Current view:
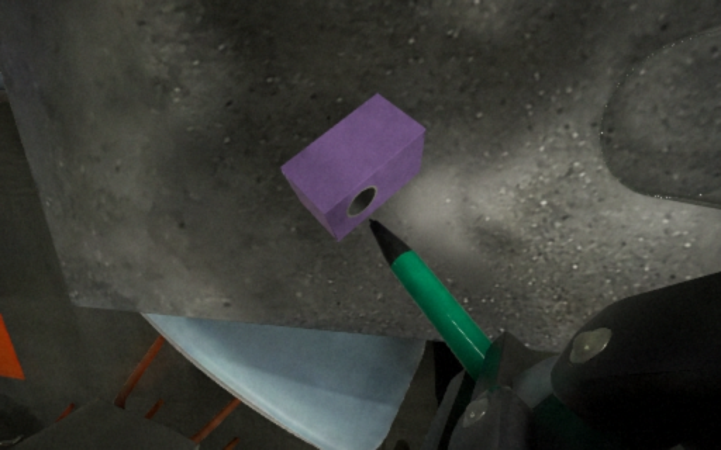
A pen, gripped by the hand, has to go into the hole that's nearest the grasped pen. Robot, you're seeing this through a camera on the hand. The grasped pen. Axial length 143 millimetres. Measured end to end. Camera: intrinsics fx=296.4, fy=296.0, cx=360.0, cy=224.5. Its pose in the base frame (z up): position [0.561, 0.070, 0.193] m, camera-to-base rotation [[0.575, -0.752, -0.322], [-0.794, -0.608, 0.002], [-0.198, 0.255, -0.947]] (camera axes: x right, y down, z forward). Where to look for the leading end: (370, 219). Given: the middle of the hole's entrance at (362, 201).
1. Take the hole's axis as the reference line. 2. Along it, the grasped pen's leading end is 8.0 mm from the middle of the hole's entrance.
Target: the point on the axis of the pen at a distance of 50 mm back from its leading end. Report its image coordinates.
(453, 323)
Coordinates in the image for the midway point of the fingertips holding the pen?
(512, 386)
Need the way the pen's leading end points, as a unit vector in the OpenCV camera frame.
[-0.47, -0.63, 0.62]
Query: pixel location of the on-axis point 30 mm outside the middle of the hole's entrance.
(415, 252)
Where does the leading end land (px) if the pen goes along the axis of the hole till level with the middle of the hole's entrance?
(356, 206)
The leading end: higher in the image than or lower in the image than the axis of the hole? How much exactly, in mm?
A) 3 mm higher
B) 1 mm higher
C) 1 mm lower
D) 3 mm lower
D
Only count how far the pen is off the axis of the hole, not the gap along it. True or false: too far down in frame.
True
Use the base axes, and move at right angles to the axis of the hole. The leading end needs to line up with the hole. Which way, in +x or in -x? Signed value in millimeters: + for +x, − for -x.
3
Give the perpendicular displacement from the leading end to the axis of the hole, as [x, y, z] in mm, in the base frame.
[2.7, -0.4, -1.0]
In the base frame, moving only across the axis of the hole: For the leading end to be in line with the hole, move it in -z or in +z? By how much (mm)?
-z, 1 mm
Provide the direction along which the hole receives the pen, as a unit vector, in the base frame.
[0.00, 0.93, -0.37]
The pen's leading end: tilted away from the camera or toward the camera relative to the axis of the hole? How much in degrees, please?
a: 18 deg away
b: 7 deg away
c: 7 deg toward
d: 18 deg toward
a
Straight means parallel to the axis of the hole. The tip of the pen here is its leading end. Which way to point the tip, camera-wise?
Toward the camera.
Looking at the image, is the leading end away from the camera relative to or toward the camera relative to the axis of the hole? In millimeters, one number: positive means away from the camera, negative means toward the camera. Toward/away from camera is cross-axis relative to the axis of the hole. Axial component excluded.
0
